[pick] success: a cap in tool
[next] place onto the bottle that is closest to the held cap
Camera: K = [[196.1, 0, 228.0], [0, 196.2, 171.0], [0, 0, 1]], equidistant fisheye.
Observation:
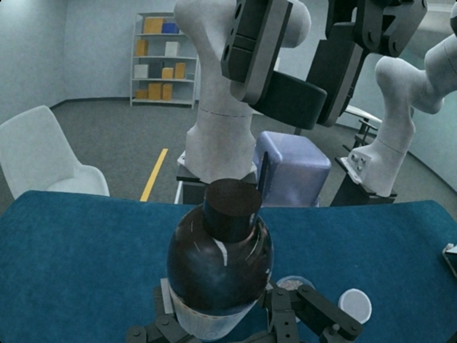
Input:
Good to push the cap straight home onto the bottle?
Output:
No. Tilt the cap's tail end 6° left and 3° towards the camera, pivoting on its bottom. Shift the cap 1.07 cm left and 1.49 cm towards the camera. Then push it straight on.

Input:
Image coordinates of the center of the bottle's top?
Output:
(234, 195)

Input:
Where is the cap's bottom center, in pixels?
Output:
(280, 115)

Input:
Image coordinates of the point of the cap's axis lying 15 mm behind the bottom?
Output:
(293, 80)

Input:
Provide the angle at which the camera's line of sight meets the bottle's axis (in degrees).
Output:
52°

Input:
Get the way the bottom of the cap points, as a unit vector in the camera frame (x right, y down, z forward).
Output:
[-0.26, 0.83, 0.50]

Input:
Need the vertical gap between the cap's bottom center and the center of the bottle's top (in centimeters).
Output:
3.27 cm

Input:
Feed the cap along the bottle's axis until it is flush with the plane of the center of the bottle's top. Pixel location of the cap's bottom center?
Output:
(262, 182)

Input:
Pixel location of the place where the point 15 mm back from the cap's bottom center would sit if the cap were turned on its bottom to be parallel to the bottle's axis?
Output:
(289, 78)

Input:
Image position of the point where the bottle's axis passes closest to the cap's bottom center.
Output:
(249, 117)
